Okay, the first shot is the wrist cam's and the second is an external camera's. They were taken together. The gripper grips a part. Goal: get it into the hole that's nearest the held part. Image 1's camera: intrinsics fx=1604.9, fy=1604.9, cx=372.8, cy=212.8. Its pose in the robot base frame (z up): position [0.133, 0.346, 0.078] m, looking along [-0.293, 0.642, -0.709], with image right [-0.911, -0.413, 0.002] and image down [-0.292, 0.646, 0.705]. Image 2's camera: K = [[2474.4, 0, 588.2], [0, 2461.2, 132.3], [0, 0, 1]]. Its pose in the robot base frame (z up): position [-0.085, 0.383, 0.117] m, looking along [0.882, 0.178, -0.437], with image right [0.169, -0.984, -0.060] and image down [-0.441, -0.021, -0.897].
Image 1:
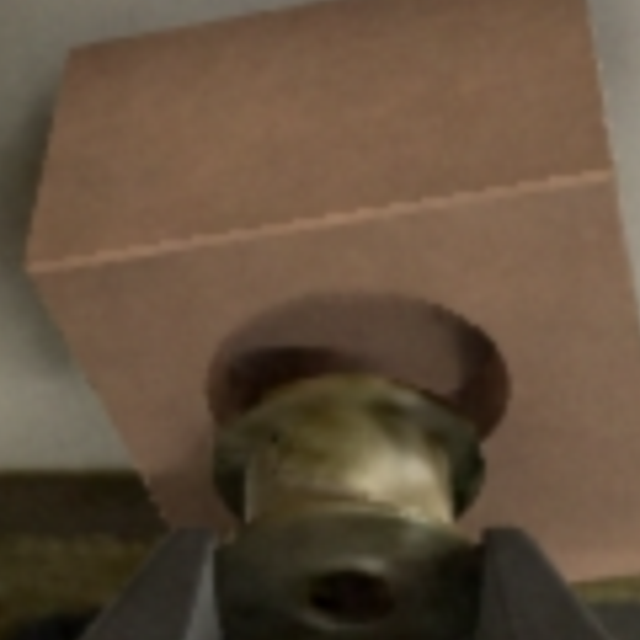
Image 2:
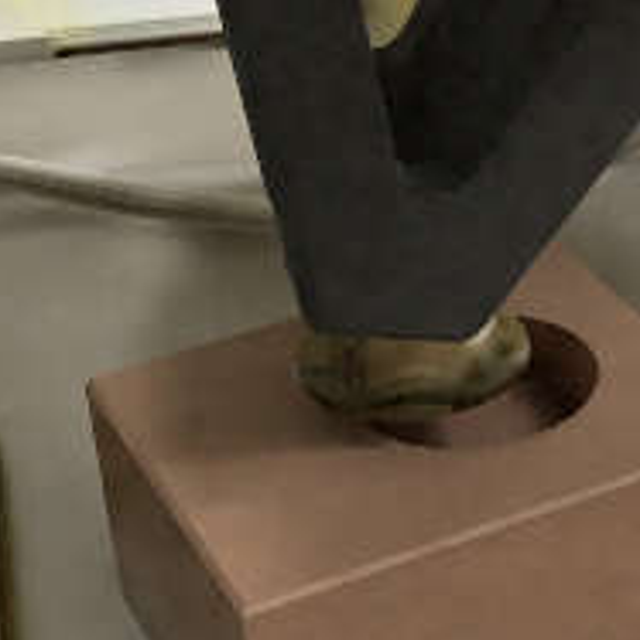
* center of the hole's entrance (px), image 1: (357, 393)
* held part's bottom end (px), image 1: (348, 463)
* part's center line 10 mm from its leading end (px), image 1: (348, 577)
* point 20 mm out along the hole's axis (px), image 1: (356, 634)
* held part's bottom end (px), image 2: (412, 358)
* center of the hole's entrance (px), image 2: (471, 378)
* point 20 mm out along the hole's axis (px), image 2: (452, 177)
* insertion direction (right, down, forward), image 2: [0.06, 0.90, 0.44]
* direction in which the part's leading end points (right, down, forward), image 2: [0.04, 0.90, 0.44]
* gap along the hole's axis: 2.7 mm
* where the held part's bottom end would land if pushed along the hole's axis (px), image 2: (415, 384)
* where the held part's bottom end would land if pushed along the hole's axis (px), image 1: (349, 434)

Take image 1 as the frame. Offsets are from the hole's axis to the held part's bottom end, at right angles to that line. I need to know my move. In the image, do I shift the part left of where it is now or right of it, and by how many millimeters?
Right of it, 0.6 mm

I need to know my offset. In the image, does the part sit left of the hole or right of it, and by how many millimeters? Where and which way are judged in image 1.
Left of it, 0.6 mm
